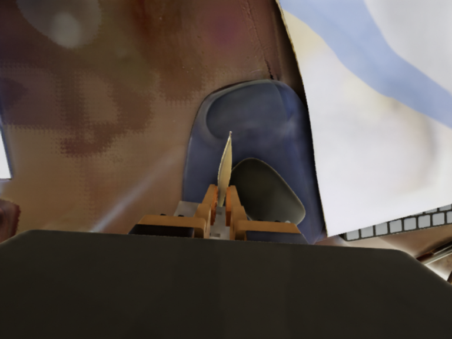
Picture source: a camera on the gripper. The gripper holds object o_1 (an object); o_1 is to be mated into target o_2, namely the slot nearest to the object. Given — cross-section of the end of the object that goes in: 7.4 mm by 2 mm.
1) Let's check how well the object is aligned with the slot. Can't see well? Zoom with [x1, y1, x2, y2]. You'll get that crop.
[170, 140, 270, 240]
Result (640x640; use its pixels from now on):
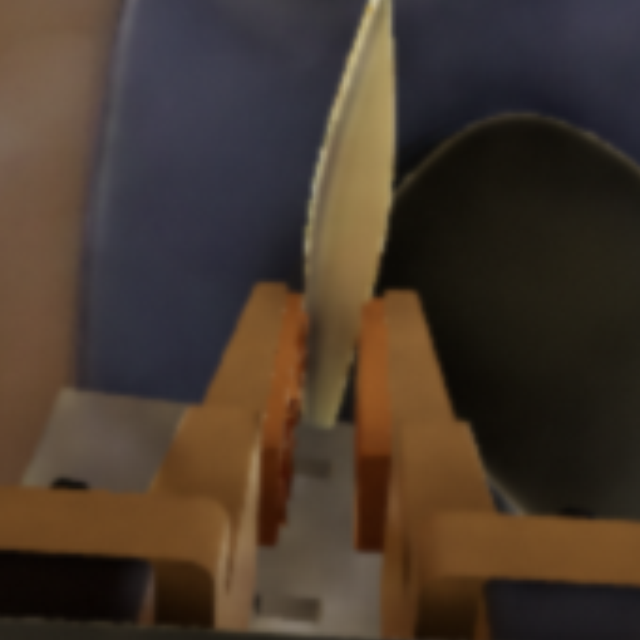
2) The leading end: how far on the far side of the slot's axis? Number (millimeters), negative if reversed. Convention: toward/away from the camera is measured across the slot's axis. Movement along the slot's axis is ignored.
0
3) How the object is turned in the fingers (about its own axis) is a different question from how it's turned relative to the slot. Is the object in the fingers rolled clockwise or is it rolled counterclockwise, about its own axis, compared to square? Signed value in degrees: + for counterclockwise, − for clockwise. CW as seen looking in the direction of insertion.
6
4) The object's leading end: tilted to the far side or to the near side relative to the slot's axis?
near side
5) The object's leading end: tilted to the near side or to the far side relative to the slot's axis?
near side
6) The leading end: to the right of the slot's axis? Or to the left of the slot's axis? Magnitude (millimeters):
1 mm right
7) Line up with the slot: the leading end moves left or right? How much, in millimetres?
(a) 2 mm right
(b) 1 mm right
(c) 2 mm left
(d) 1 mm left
d
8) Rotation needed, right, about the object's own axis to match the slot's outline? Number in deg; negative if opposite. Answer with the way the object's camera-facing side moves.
-7
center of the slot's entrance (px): (305, 467)
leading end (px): (317, 423)
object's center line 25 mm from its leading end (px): (339, 281)
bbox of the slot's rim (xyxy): [274, 454, 335, 479]
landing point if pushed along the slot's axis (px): (311, 467)
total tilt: 5 degrees
